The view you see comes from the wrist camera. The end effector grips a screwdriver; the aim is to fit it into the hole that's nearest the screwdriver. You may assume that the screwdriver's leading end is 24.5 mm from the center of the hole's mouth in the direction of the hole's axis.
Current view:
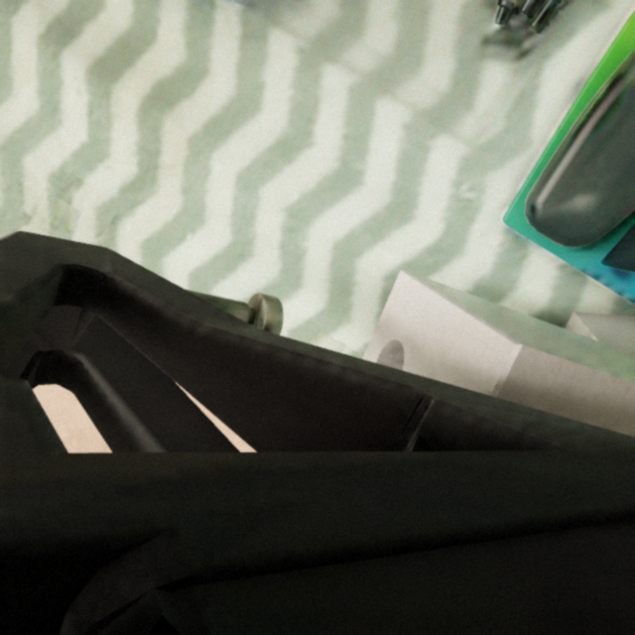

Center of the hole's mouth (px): [388, 367]
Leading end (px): [273, 324]
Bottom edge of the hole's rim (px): [379, 396]
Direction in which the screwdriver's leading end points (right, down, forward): [0.84, 0.18, 0.51]
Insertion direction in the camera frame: [0.90, 0.29, 0.33]
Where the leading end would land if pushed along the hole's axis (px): [388, 359]
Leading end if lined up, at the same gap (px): [271, 333]
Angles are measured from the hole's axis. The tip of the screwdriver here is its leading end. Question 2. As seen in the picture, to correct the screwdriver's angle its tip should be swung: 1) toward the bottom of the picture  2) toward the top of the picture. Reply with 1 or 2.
1
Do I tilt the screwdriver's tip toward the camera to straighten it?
Yes.
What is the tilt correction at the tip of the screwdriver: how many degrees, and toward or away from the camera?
11.3° toward the camera
